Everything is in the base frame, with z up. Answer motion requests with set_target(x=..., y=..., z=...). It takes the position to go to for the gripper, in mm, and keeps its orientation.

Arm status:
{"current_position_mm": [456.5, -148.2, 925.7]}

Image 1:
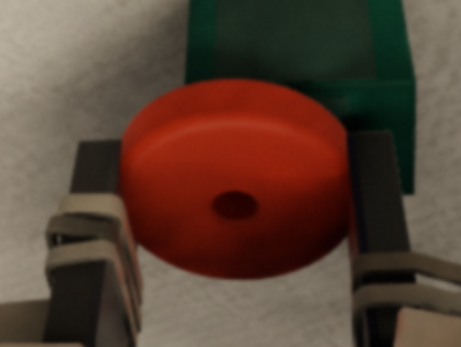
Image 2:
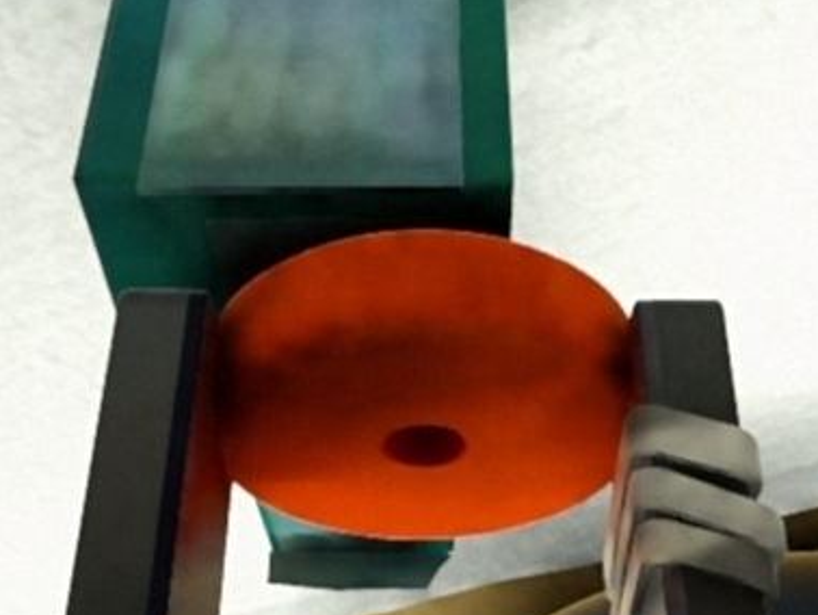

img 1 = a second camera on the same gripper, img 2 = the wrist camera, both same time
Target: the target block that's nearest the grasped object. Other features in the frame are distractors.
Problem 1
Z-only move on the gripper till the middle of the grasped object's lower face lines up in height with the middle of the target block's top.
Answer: set_target(x=456.5, y=-148.2, z=921.2)
